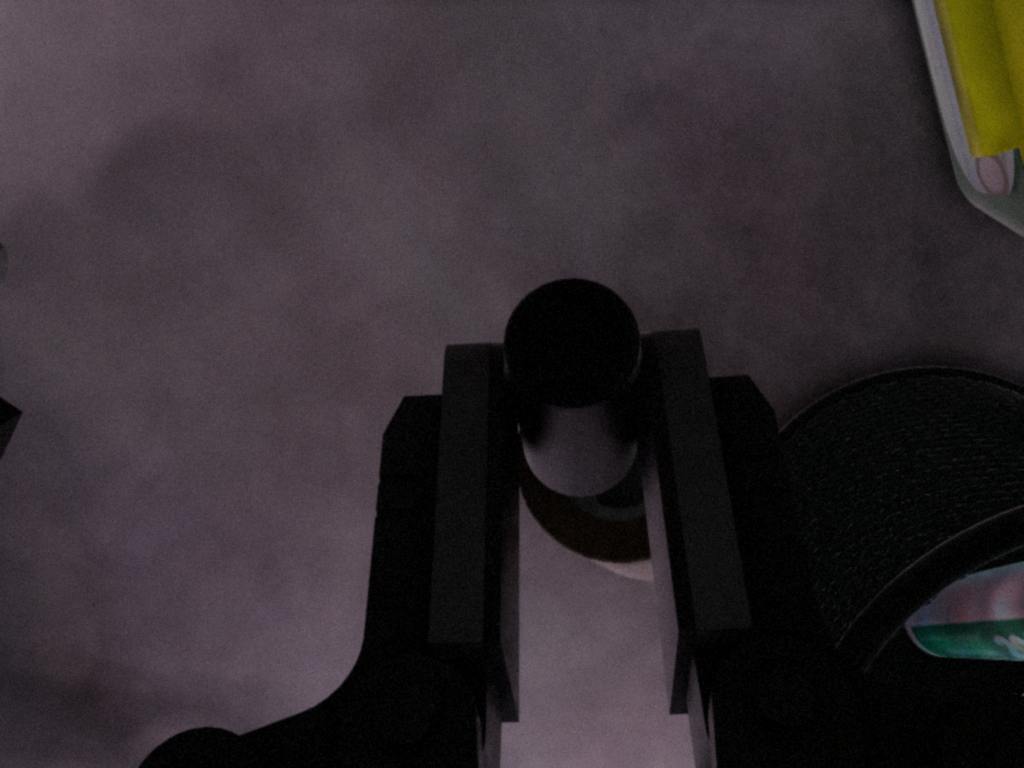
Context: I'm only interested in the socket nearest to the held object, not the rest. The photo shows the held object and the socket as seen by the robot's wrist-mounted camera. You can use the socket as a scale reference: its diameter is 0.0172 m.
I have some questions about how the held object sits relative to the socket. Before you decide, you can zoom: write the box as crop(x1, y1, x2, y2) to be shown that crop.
crop(350, 230, 740, 620)
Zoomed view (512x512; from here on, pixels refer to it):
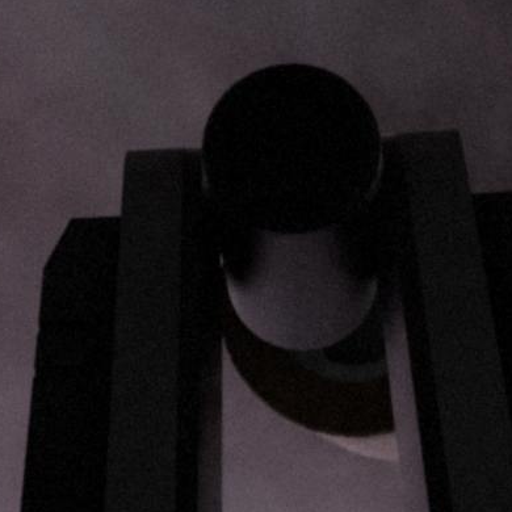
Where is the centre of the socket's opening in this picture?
(353, 292)
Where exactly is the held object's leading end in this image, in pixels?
(302, 277)
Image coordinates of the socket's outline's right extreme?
(426, 289)
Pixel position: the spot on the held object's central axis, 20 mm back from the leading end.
(297, 226)
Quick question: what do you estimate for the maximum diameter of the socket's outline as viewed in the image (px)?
144
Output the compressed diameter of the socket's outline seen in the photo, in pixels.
139
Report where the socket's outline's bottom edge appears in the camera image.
(355, 364)
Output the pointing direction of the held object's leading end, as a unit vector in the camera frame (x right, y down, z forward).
[0.08, 0.28, 0.96]
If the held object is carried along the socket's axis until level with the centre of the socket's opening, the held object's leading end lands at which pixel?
(334, 311)
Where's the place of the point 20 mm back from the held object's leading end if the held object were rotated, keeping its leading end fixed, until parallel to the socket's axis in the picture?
(261, 234)
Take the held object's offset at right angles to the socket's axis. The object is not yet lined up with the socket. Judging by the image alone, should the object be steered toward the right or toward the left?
Toward the right
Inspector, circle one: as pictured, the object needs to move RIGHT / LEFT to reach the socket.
Right
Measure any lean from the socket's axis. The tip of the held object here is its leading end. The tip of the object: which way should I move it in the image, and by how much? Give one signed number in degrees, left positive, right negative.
-9°
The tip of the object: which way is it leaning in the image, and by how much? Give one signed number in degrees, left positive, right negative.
9°
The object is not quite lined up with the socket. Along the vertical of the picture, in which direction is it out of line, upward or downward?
Downward
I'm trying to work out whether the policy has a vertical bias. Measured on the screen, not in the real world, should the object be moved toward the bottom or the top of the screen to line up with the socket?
Top
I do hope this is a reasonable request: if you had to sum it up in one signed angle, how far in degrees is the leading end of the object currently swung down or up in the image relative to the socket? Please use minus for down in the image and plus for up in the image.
-2°
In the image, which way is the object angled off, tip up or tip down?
Tip down
